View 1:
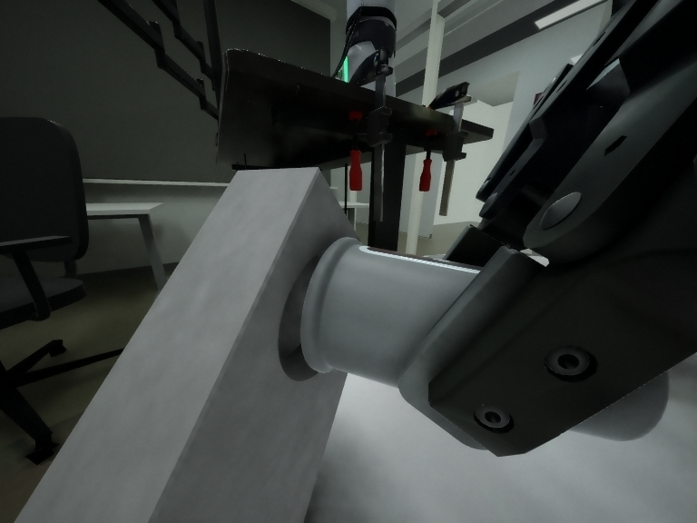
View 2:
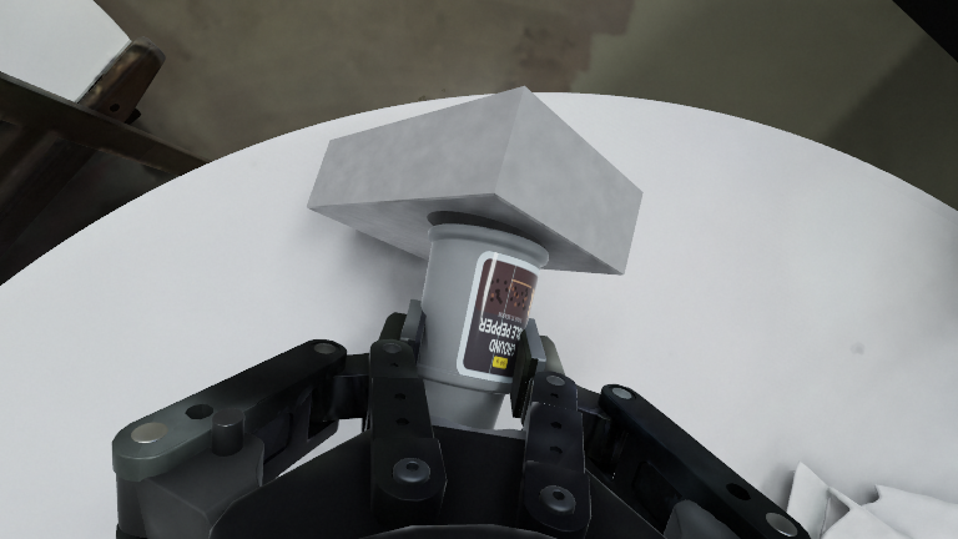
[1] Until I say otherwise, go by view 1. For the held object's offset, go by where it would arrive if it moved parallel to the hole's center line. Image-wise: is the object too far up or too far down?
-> Too far up
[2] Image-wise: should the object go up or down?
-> Down
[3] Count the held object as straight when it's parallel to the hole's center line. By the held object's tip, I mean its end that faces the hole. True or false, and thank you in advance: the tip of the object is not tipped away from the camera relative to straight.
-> True
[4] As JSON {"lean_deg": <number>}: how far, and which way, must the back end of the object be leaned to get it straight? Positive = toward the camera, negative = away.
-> {"lean_deg": 3.3}
